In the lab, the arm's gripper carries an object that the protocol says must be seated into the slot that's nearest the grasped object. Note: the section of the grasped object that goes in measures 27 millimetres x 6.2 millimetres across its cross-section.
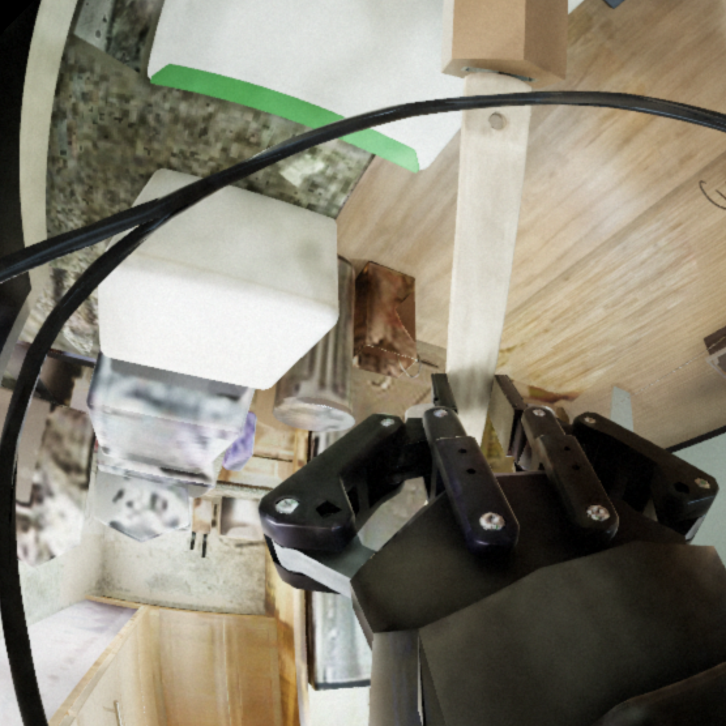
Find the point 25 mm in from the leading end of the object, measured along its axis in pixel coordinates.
(496, 131)

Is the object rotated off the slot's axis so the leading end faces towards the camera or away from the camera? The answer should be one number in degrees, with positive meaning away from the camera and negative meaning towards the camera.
6

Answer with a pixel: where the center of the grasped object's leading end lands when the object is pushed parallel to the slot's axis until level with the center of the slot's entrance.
(499, 70)

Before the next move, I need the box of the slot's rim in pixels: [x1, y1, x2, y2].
[465, 67, 535, 81]

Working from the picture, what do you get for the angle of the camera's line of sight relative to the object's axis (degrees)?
70

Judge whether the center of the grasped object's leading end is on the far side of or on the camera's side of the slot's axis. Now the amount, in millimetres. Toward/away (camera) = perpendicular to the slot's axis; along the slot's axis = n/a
Can't tell exactly from this view: probably between 10.0 mm to the camera's side and 1.0 mm to the far side. I'd look again from closer, or from another side.

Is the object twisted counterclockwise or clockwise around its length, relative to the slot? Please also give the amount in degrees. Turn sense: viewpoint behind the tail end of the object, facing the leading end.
0 degrees

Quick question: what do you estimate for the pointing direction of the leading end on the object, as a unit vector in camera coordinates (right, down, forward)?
[0.05, -0.87, -0.48]

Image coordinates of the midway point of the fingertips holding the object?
(467, 393)

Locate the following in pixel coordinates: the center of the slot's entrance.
(500, 74)

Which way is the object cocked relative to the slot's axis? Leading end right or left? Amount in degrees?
1 degree left

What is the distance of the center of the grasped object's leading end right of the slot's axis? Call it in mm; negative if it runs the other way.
-0.5

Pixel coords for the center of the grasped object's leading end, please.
(499, 75)

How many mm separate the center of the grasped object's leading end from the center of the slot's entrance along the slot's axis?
2.0 mm
